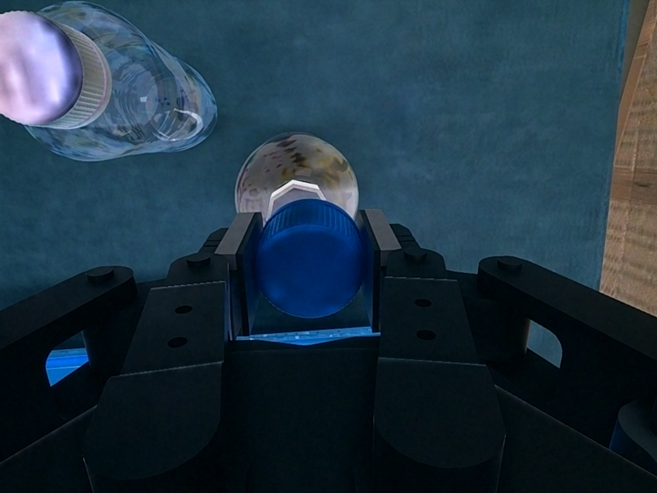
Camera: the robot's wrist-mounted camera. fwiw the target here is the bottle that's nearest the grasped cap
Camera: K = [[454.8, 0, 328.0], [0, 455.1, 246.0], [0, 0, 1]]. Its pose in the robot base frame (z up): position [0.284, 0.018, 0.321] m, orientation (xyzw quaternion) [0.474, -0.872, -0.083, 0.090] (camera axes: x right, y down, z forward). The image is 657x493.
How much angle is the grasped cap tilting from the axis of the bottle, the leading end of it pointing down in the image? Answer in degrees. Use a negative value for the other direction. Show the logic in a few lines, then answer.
Leading end at (310, 245)
10 mm back along its center line: (310, 260)
If it were straight, that would be at (312, 253)
The difference has a component of 7.2 px down in the image
At about 3.41 px/mm, that's 7.2 / 3.41 = 2.1 mm
Its rear end leans asin(2.1 / 10) = 12° that way, so its leading end points up in the image
=> -12

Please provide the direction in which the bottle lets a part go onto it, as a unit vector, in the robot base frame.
[0.00, 0.00, -1.00]

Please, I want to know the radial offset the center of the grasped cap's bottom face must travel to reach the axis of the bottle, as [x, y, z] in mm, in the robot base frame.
[4.5, 0.5, 0.0]

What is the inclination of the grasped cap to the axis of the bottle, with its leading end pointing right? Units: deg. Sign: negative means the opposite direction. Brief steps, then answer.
Leading end at (310, 245)
10 mm back along its center line: (310, 260)
If it were straight, that would be at (312, 253)
The difference has a component of 2.1 px left
At about 3.52 px/mm, that's 2.1 / 3.52 = 0.6 mm
Its rear end leans asin(0.6 / 10) = 3° that way, so its leading end points right
=> 3

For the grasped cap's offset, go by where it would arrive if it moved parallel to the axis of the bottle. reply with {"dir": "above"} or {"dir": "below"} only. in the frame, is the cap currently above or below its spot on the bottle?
{"dir": "below"}

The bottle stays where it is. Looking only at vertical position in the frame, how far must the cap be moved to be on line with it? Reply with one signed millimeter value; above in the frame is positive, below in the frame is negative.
+3.5 mm
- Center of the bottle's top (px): (299, 217)
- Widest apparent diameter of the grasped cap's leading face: 101 px
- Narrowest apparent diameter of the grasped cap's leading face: 90 px
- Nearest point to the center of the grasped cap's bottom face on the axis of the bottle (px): (301, 234)
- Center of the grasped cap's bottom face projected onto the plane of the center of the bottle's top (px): (307, 227)
